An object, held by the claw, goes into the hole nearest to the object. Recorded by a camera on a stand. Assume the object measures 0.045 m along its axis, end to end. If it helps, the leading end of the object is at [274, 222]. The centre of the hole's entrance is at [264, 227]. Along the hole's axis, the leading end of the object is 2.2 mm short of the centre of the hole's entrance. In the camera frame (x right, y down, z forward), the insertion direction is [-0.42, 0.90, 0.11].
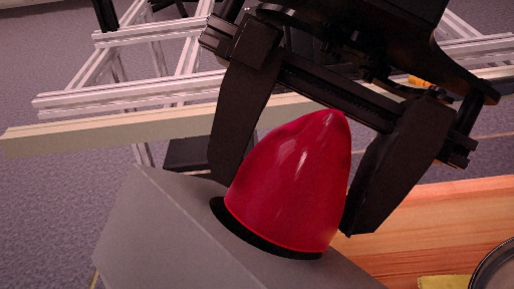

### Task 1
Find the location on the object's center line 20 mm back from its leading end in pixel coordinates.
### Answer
[299, 172]
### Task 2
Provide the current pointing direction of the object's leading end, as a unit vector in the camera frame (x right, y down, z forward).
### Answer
[-0.43, 0.89, 0.13]
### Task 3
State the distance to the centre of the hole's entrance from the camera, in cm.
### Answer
15.6 cm
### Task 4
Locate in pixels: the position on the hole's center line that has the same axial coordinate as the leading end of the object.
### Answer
[266, 222]
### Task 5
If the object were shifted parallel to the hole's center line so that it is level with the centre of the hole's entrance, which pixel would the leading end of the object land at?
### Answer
[271, 228]
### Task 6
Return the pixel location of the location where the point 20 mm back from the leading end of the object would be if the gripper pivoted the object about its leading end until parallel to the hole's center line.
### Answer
[298, 172]
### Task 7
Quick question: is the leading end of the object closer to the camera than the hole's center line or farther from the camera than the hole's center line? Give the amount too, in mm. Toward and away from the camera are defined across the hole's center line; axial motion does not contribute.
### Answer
3.7 mm farther
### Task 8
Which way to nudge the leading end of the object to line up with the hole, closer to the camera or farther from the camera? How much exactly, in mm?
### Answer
3.7 mm closer
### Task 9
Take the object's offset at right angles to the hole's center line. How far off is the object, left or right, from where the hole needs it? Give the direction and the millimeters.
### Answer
2.4 mm right
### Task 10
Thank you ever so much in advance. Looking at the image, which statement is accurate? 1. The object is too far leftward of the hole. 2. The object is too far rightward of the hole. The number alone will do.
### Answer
2
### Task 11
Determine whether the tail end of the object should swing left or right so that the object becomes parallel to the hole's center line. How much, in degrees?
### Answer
0.4° left
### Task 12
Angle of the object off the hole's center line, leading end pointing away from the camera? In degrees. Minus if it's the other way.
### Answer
0.7
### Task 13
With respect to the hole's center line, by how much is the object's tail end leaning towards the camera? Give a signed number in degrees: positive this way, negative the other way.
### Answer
0.7
